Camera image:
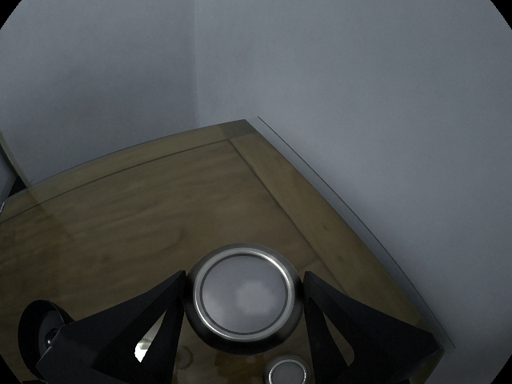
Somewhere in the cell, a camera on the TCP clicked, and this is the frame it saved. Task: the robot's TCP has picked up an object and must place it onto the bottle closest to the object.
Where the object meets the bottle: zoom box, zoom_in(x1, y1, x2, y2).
zoom_in(120, 184, 320, 384)
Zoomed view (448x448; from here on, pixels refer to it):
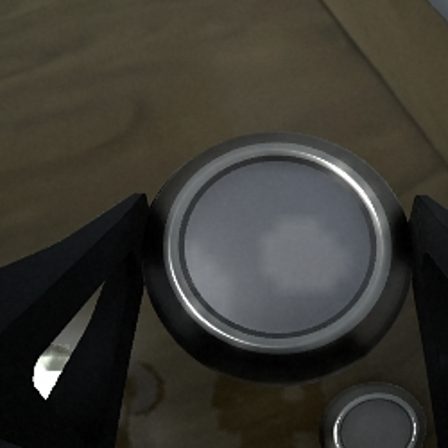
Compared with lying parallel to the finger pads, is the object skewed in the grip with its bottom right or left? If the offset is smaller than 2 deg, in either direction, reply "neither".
neither
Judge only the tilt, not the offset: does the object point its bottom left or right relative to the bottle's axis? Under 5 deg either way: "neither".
neither
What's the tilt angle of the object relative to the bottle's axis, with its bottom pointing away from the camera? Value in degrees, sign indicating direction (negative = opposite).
0
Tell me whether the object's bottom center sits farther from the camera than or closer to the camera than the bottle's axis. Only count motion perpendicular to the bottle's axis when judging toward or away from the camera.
Closer
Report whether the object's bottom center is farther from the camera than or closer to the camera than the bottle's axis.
Closer
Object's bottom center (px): (277, 256)
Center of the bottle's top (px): (259, 242)
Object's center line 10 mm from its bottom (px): (277, 245)
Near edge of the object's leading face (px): (278, 386)
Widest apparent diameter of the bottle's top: 241 px
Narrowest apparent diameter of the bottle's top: 221 px
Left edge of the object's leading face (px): (146, 249)
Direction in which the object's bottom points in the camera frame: [-0.05, 0.69, 0.72]
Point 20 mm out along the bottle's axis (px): (258, 216)
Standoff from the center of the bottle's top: 1.0 mm
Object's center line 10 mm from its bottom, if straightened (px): (278, 245)
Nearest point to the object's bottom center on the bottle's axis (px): (259, 241)
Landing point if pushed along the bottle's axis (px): (277, 257)
